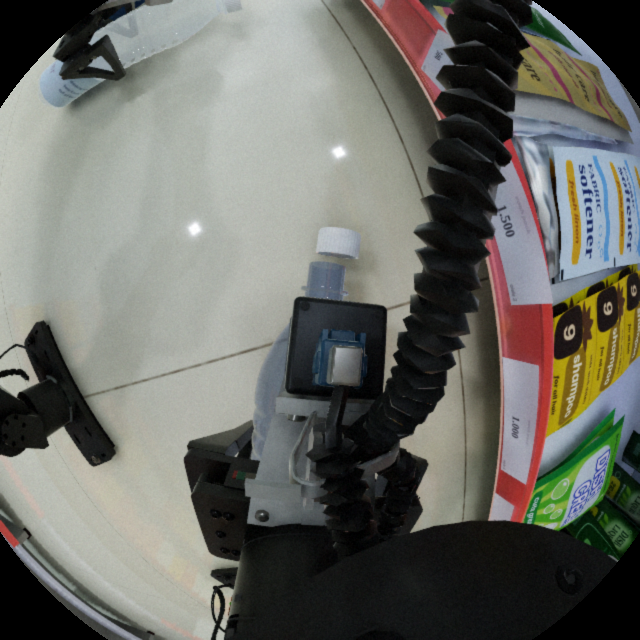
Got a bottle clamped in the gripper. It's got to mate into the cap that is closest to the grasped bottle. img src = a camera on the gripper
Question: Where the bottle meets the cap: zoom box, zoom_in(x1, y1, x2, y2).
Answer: zoom_in(270, 210, 370, 310)
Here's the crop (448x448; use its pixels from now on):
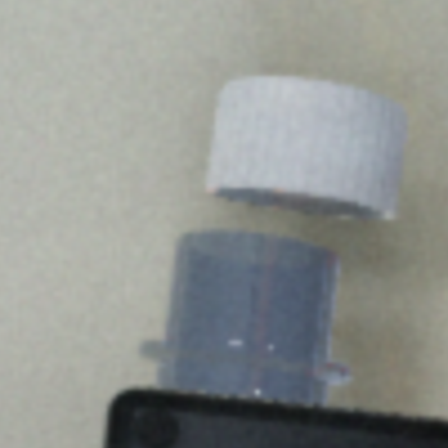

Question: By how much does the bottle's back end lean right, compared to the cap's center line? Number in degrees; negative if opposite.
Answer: 1.2

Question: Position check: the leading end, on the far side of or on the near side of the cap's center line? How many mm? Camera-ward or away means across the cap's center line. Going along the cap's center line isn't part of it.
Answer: Can't tell exactly from this view: probably between 9.0 mm to the near side and 19.0 mm to the far side. A closer look or another angle would help.

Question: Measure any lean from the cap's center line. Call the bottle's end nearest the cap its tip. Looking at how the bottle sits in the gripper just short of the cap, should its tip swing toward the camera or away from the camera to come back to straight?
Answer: Its tip should swing 8.6° toward the camera.

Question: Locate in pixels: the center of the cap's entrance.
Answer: (300, 203)

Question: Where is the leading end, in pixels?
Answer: (257, 250)

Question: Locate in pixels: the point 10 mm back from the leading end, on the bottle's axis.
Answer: (250, 314)

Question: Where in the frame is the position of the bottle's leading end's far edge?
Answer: (257, 266)

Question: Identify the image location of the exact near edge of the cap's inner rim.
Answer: (303, 193)

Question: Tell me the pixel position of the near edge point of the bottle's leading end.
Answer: (258, 232)

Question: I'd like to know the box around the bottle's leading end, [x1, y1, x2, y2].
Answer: [176, 230, 339, 269]

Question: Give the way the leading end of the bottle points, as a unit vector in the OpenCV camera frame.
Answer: [0.12, -0.99, 0.00]

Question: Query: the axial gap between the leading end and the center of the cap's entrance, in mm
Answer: 8.7 mm

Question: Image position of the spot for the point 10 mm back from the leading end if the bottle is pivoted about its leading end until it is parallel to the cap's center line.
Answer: (248, 315)

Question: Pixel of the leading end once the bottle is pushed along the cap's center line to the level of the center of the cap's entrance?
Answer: (265, 194)

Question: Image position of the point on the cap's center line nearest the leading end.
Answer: (292, 257)
